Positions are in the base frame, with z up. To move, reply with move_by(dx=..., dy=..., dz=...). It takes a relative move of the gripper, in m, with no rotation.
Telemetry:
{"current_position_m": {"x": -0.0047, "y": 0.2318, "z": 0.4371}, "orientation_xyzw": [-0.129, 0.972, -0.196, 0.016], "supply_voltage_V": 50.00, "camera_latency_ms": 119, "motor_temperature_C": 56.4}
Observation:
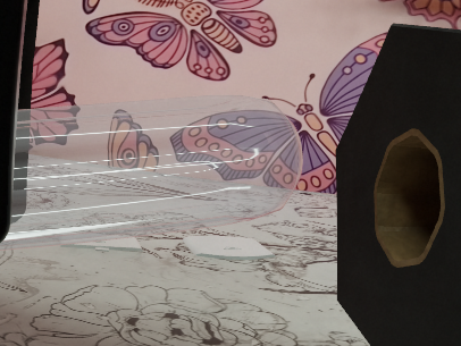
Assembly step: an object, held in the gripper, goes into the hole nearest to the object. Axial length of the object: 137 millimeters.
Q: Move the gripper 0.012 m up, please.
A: move_by(dx=0.0000, dy=0.0000, dz=0.0120)
